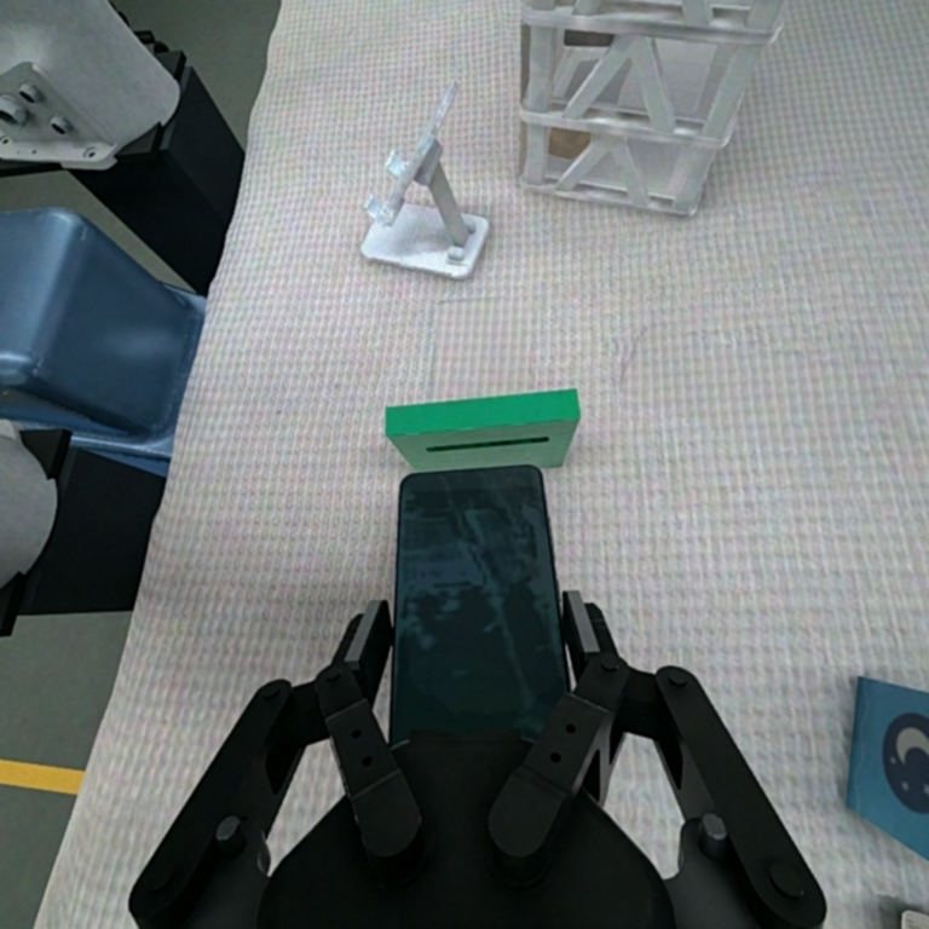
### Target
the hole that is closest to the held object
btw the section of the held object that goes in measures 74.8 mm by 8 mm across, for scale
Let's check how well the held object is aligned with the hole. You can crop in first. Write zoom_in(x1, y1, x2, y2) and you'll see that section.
zoom_in(230, 300, 780, 850)
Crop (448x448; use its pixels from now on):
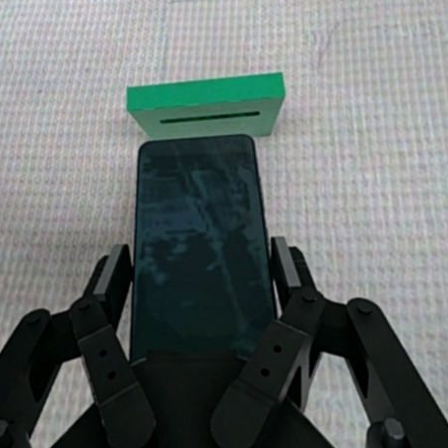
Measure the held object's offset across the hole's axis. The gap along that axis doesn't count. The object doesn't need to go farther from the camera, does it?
Yes, it does.
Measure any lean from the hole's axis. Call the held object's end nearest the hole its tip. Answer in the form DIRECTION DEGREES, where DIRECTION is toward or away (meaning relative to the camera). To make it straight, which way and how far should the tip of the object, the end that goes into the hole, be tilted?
toward 10
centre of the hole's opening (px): (209, 117)
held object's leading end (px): (195, 138)
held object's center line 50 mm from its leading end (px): (198, 215)
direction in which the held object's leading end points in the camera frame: [-0.03, -0.89, 0.46]
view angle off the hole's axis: 70°
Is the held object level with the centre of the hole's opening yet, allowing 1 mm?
no
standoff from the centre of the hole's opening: 25 mm
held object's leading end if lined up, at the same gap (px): (211, 149)
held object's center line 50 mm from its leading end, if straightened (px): (200, 217)
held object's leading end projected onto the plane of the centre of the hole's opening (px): (193, 102)
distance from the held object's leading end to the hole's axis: 33 mm
